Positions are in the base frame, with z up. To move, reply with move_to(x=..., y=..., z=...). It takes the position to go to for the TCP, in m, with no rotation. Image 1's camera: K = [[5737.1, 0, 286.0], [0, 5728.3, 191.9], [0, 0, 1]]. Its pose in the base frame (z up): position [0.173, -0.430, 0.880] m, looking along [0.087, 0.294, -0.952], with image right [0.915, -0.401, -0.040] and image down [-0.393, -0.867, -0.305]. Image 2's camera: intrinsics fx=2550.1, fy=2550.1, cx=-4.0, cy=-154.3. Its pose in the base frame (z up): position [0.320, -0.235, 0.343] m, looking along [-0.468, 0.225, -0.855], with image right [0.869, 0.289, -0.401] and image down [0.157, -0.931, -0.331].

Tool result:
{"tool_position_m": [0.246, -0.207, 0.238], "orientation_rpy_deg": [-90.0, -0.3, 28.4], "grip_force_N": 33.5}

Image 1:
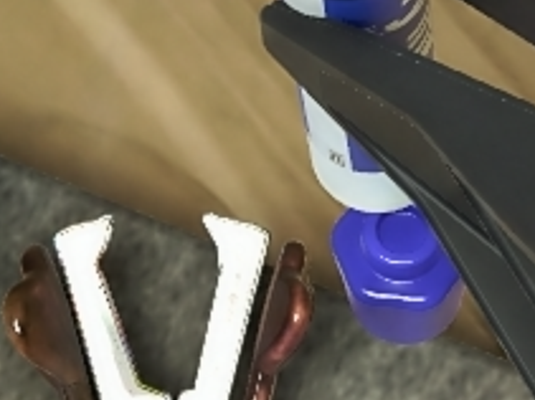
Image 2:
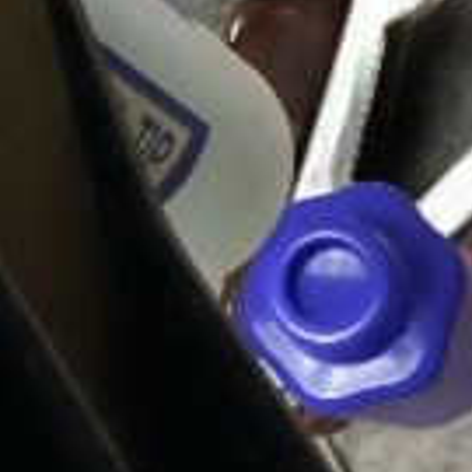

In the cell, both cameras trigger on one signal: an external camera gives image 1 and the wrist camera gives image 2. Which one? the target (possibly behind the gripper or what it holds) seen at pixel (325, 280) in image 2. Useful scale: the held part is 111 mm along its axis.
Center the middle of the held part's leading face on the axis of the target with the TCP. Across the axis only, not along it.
move_to(x=0.248, y=-0.209, z=0.238)
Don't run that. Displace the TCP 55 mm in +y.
move_to(x=0.246, y=-0.152, z=0.238)
